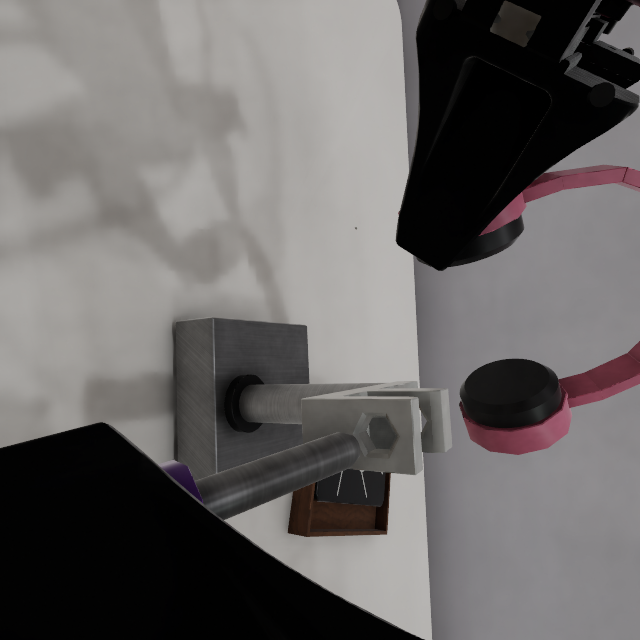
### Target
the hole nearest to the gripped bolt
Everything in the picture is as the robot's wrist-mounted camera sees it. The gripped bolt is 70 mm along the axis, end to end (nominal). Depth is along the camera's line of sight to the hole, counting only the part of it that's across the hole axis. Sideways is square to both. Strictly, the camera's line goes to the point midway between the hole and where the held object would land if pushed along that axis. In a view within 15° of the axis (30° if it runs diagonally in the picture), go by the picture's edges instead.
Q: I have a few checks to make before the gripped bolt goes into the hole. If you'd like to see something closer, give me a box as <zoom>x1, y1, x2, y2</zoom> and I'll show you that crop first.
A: <zoom>220, 280, 450, 510</zoom>
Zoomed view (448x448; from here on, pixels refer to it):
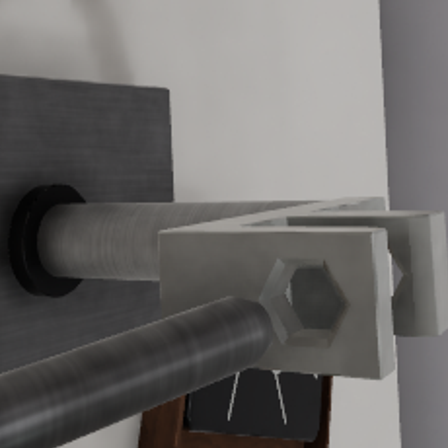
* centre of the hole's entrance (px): [302, 302]
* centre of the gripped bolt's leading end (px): [257, 324]
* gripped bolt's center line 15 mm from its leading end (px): [151, 364]
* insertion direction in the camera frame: [0.51, 0.06, 0.86]
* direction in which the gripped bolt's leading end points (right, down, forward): [0.79, -0.10, 0.61]
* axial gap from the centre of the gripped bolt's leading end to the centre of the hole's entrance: 14 mm
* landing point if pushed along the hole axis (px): [304, 304]
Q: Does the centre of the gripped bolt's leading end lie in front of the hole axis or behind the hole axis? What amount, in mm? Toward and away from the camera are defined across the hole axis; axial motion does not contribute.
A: 0 mm
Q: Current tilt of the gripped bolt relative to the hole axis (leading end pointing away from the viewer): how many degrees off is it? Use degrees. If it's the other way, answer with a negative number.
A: -23
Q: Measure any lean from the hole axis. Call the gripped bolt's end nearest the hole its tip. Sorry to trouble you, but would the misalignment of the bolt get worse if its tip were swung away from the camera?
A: No
